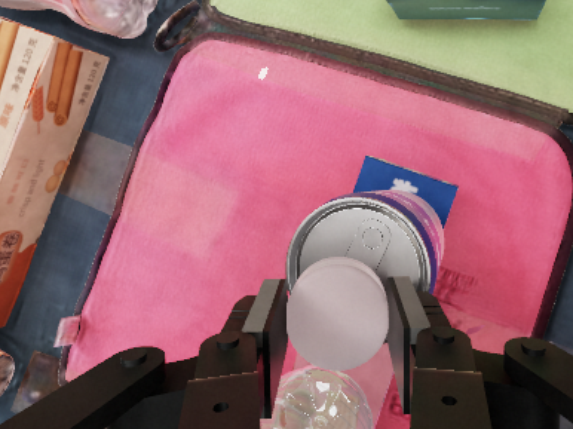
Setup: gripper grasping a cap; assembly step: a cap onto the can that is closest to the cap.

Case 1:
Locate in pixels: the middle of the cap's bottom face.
[338, 305]
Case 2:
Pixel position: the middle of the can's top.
[356, 270]
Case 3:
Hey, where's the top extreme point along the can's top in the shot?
[356, 207]
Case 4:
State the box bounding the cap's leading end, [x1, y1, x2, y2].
[290, 256, 386, 354]
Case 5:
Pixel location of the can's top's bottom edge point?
[356, 334]
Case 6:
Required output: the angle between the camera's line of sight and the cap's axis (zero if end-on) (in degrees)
15
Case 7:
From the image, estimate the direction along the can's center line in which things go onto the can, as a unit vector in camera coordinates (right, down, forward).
[0.22, 0.07, 0.97]
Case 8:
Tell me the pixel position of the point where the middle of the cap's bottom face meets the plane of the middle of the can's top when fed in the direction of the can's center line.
[343, 300]
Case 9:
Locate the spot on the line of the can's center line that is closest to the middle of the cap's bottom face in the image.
[352, 273]
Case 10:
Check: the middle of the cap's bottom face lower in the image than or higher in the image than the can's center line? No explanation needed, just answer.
lower
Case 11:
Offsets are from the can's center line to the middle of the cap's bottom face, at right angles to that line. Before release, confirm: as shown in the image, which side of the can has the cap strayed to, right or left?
Left
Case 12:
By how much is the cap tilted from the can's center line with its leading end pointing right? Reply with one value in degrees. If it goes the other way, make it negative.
-13
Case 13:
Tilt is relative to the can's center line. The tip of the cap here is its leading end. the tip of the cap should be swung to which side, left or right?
right
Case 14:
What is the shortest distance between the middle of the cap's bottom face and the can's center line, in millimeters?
11.7
